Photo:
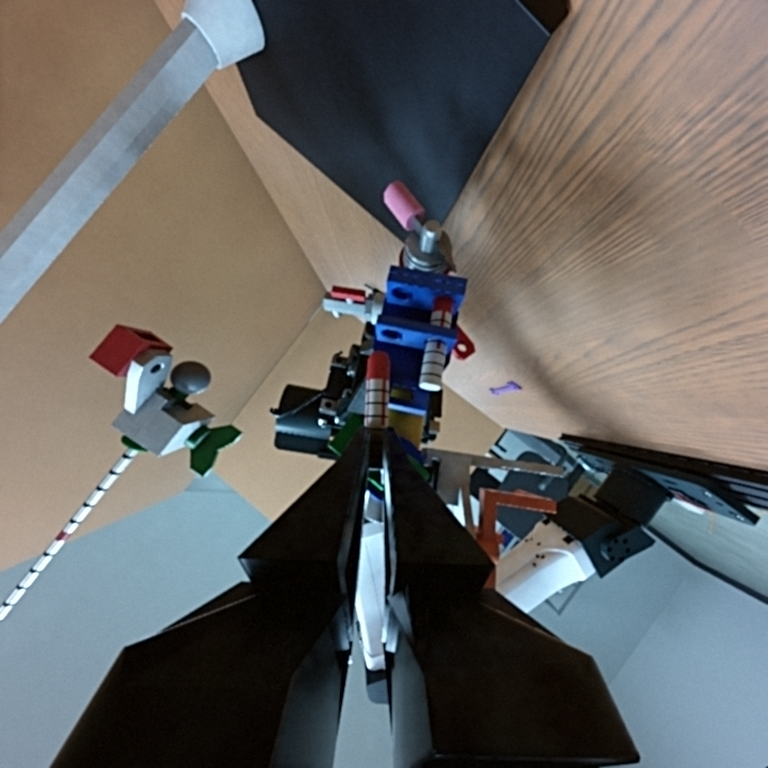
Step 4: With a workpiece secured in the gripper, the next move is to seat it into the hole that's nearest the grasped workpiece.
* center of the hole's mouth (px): (392, 335)
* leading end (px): (379, 353)
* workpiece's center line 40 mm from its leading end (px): (375, 452)
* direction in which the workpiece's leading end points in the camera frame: [0.03, -0.98, 0.21]
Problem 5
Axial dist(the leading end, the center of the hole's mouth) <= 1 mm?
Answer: no
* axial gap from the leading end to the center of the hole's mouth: 12 mm
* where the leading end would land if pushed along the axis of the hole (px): (385, 327)
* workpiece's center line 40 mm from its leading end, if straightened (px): (357, 450)
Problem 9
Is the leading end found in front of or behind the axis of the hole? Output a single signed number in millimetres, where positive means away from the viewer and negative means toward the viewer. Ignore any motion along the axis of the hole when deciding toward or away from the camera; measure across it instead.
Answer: -6
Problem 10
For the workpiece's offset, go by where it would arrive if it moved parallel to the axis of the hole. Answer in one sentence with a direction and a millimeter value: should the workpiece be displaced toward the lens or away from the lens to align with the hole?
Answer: It should be displaced 6 mm away from the lens.
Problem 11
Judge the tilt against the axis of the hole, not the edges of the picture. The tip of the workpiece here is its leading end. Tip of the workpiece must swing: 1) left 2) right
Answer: 2
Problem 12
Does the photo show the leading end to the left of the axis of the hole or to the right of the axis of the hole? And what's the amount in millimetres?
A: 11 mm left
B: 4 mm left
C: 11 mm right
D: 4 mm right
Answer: B
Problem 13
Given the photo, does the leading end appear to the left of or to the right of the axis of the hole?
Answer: left
